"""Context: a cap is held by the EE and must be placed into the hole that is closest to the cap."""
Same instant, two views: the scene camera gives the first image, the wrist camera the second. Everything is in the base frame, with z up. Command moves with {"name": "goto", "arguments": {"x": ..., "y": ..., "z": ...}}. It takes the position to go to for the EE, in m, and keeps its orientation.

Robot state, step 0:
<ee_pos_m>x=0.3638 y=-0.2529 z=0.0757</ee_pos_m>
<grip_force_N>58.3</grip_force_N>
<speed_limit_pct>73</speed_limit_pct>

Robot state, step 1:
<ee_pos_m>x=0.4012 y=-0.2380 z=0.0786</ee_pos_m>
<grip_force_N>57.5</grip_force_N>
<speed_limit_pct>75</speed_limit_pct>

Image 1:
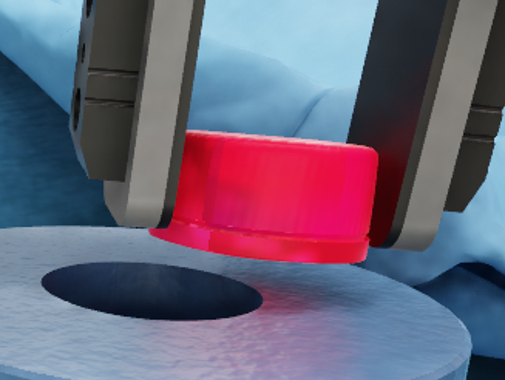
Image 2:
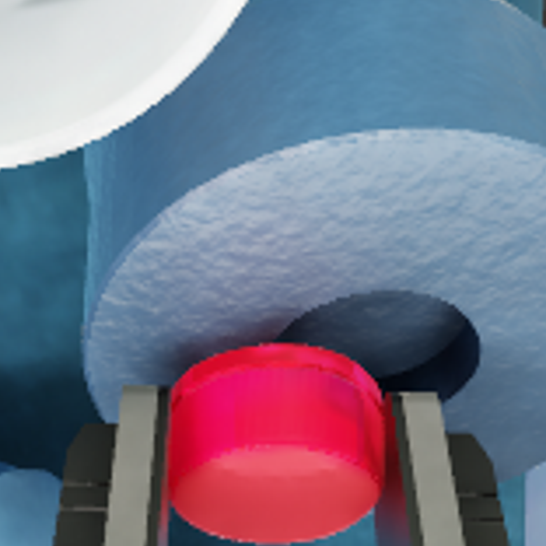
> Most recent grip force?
57.5 N

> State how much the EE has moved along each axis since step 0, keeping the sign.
x=0.0374 y=0.0149 z=0.0029

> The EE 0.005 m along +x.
{"name": "goto", "arguments": {"x": 0.4062, "y": -0.2380, "z": 0.0786}}
